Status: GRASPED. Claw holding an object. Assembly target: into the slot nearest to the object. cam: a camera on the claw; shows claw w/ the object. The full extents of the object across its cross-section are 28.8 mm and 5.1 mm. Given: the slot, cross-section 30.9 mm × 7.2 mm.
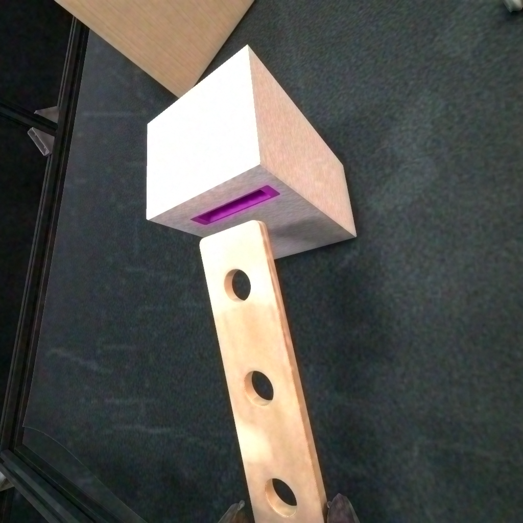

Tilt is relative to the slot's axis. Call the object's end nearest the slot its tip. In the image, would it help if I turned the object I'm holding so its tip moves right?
Yes

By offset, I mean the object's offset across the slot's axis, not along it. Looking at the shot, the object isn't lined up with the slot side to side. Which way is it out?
Left

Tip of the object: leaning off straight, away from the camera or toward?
Toward

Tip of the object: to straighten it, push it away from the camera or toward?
Away

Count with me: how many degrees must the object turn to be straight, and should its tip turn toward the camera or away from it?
9 degrees, away from the camera.
